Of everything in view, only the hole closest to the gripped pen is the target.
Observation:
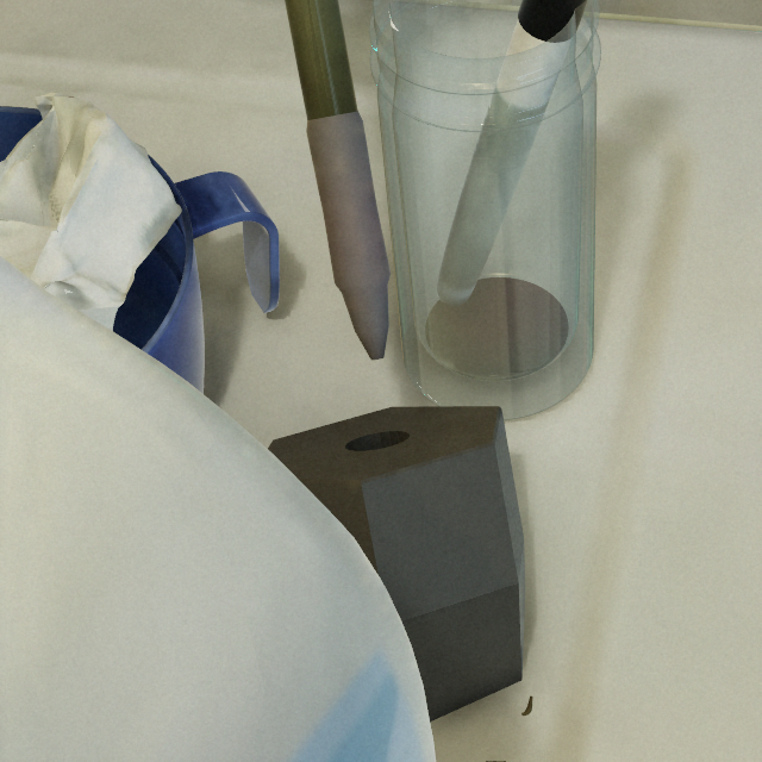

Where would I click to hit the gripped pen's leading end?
(377, 358)
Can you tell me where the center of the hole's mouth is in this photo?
(377, 440)
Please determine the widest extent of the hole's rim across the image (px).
65
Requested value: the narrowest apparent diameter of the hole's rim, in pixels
16
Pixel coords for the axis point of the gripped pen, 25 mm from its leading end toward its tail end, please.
(354, 233)
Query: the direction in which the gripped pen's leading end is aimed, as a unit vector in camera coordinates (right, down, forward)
[0.18, 0.97, 0.15]
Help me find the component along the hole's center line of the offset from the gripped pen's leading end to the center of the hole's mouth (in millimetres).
14.6
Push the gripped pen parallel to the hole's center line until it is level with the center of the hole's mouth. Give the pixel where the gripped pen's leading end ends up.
(390, 429)
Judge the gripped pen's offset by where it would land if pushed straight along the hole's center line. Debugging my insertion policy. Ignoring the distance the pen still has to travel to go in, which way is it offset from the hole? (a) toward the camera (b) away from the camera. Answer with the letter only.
b
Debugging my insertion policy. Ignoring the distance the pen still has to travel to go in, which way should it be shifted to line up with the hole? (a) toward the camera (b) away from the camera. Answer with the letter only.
a
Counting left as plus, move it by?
3.0 mm
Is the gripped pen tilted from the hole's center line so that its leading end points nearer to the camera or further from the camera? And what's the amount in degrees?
4 degrees nearer
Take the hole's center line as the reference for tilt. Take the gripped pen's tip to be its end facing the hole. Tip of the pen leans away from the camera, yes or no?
No
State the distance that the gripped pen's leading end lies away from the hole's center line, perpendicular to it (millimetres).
7.5
